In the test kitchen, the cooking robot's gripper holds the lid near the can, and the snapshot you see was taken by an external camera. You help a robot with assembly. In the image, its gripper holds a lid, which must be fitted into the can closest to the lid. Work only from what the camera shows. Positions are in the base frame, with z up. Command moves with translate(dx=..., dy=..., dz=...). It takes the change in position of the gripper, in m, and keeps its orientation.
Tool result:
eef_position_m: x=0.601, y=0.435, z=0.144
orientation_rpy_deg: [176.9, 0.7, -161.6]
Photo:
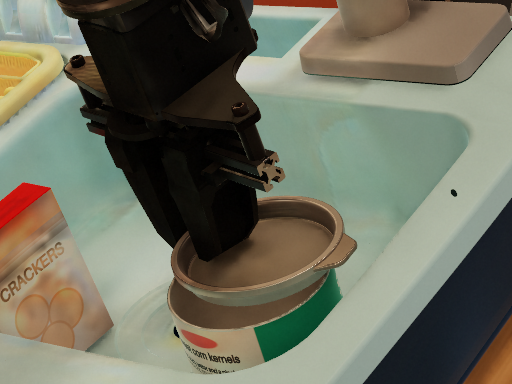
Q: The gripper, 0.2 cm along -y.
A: translate(dx=0.000, dy=-0.002, dz=0.000)
